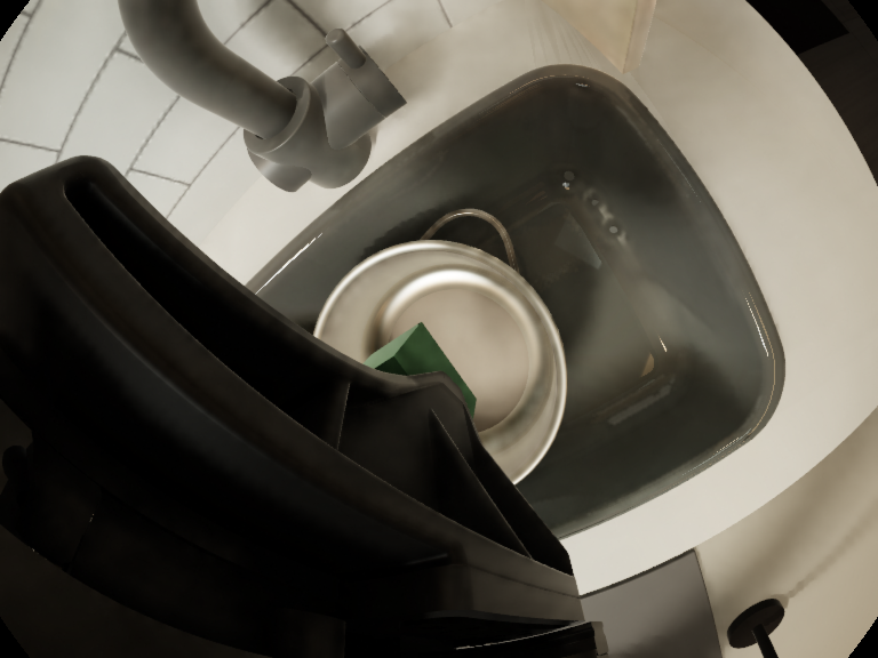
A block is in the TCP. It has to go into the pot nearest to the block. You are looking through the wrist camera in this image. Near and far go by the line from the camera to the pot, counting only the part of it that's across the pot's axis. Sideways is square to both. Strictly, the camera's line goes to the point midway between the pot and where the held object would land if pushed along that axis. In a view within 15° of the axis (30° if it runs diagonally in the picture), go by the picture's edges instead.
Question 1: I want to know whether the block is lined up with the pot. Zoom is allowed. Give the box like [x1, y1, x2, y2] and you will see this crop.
[160, 110, 620, 570]
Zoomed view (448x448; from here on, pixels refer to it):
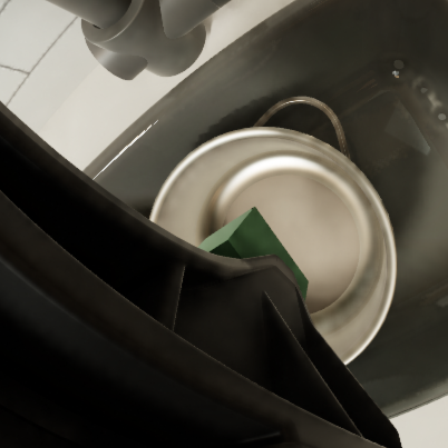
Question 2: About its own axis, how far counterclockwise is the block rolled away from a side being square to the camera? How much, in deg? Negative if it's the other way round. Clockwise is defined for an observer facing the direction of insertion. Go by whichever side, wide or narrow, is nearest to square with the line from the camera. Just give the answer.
-29
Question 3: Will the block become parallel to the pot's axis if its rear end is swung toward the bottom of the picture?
no
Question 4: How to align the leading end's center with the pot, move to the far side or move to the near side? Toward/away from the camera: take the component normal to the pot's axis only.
far side
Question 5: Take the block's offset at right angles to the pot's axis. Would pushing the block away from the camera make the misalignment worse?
No
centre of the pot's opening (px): [256, 265]
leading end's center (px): [256, 260]
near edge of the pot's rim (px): [372, 198]
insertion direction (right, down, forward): [0.30, -0.06, 0.95]
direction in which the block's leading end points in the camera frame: [0.17, -0.29, 0.94]
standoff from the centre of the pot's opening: 9 mm
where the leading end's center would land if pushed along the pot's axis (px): [264, 256]
